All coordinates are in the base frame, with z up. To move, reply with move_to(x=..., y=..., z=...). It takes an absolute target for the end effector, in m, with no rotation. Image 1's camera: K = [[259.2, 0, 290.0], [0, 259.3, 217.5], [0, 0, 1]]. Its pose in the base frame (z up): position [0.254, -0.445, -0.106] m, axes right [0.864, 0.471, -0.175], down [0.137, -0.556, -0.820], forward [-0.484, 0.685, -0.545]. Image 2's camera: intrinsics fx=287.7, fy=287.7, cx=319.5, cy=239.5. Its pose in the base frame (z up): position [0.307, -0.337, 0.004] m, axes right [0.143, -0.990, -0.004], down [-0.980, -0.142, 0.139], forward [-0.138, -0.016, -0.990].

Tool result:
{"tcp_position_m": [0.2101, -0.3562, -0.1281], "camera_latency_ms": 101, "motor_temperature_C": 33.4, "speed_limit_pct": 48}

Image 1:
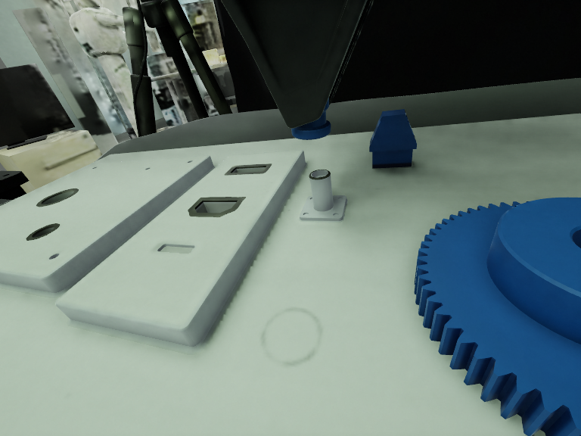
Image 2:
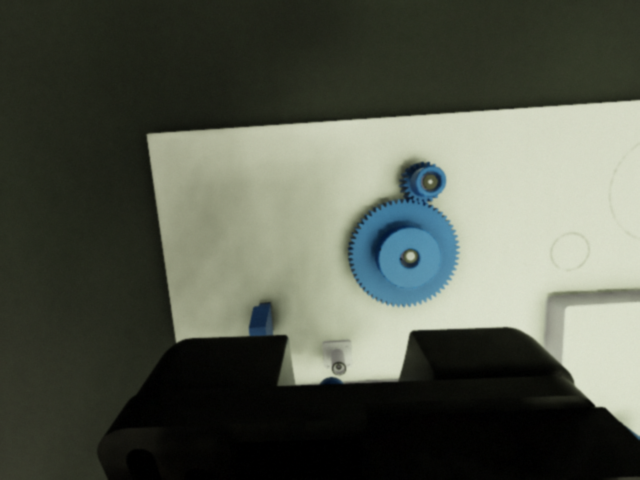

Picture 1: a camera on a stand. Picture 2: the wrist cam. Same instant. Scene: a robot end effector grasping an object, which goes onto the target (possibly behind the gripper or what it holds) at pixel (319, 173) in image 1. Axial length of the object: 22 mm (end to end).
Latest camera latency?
101 ms
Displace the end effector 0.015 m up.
move_to(x=0.2101, y=-0.3562, z=-0.1131)
